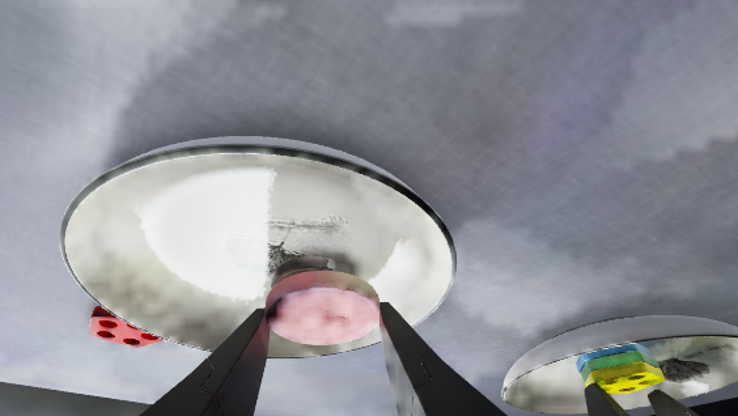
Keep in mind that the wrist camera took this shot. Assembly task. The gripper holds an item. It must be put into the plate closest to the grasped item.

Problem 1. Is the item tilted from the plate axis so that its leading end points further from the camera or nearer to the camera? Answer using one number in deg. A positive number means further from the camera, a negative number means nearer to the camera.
4
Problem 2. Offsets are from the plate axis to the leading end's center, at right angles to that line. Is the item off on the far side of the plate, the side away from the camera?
No
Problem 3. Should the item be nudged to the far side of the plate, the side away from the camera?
Yes
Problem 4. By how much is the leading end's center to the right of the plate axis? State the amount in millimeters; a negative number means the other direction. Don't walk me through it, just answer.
24.4
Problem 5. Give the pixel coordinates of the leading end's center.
x=322, y=302
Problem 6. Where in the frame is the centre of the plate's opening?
x=267, y=289
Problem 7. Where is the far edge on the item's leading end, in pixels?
x=318, y=330
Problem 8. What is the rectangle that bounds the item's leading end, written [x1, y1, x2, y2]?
[266, 269, 379, 330]
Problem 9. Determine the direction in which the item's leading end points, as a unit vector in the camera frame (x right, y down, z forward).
[-0.01, -0.75, 0.66]
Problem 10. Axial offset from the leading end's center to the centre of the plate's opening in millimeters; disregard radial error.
21.1 mm
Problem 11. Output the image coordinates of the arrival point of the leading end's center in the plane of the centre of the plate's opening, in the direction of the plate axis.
x=322, y=259
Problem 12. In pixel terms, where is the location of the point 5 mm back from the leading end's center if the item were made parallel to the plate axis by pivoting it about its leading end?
x=322, y=313
